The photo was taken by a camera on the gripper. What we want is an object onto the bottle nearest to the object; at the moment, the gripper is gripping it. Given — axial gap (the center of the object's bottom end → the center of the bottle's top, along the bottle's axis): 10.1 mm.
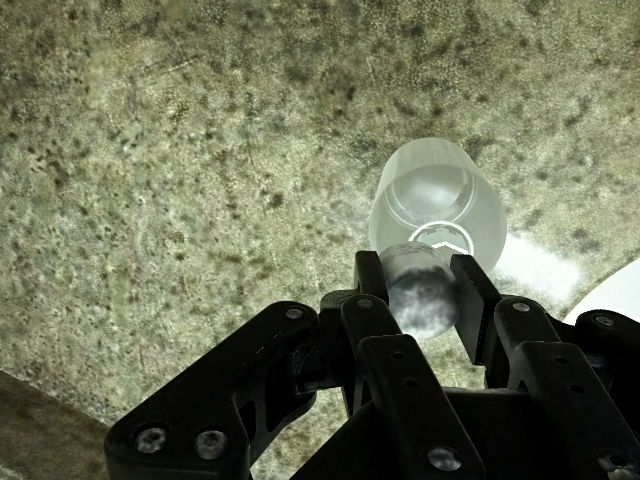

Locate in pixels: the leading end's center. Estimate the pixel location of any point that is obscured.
[409, 277]
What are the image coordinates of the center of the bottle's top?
[442, 270]
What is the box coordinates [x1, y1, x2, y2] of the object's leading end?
[369, 241, 448, 312]
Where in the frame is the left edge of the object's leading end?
[369, 282]
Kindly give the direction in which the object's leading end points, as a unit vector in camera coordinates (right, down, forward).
[0.01, -0.35, 0.94]
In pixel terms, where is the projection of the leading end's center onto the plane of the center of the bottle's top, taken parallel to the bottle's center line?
[409, 267]
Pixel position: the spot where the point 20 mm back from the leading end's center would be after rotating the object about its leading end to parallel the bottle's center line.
[408, 300]
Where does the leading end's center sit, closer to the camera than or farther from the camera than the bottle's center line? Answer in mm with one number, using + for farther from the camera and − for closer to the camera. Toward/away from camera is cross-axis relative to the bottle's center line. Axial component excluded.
-2
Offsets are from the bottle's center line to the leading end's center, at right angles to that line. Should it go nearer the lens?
No
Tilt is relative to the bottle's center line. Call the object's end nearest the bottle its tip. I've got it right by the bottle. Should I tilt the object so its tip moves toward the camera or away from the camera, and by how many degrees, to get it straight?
Tip away from the camera, 4°
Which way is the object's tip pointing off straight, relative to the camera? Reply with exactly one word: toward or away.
toward
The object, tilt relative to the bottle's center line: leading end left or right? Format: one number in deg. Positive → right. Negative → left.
-9
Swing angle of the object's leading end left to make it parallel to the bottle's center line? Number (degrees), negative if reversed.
-9
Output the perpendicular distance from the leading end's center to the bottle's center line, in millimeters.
12 mm
